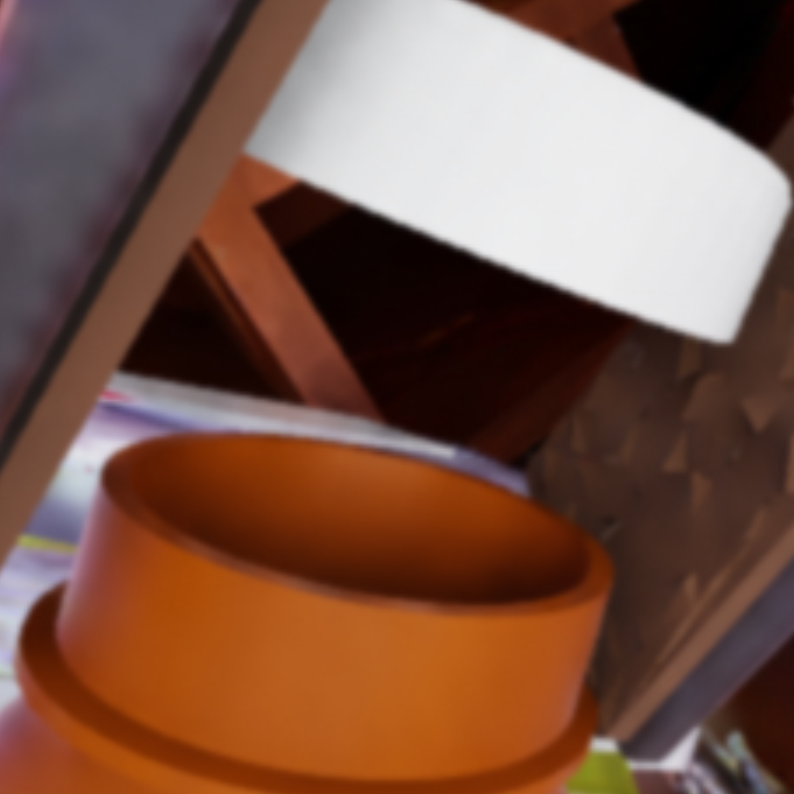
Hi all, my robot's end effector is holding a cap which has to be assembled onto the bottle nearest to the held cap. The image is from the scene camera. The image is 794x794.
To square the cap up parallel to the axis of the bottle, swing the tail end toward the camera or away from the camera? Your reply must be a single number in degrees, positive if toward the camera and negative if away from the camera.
0
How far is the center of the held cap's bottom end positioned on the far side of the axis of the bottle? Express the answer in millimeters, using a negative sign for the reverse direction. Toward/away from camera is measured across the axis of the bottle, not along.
+0.3
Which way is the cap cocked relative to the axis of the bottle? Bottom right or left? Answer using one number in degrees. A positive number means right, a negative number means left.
-7
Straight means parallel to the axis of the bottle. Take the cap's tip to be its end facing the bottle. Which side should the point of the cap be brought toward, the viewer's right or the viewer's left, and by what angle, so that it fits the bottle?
The viewer's right, 7°
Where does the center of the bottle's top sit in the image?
[375, 511]
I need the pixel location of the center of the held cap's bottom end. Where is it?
[462, 226]
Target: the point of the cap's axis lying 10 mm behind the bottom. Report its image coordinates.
[525, 80]
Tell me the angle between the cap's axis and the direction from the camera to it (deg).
87 degrees
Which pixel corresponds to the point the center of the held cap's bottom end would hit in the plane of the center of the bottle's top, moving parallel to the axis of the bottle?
[378, 510]
